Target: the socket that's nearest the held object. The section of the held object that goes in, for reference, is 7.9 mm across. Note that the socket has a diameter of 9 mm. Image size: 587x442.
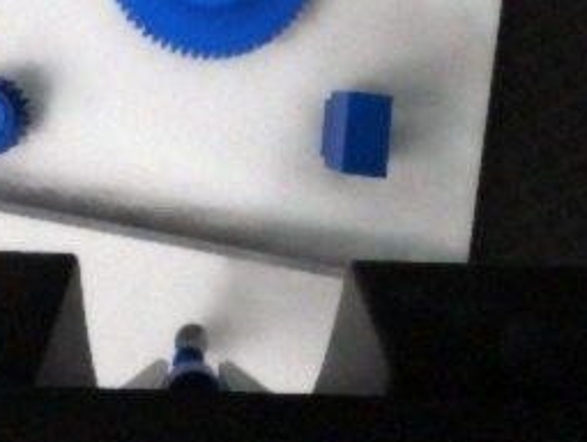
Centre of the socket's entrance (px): (192, 342)
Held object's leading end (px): (188, 363)
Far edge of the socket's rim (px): (196, 360)
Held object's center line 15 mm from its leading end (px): (191, 383)
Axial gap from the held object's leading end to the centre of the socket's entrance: 7 mm
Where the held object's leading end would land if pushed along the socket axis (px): (186, 351)
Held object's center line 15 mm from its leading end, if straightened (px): (193, 390)

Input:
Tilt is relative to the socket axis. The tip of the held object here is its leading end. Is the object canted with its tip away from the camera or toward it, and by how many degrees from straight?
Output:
Tip away from the camera, 6°

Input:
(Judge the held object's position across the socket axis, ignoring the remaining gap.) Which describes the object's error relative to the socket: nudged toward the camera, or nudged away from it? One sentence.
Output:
It's nudged away from the camera.

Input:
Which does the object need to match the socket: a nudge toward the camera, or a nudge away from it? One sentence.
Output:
It needs a nudge toward the camera.
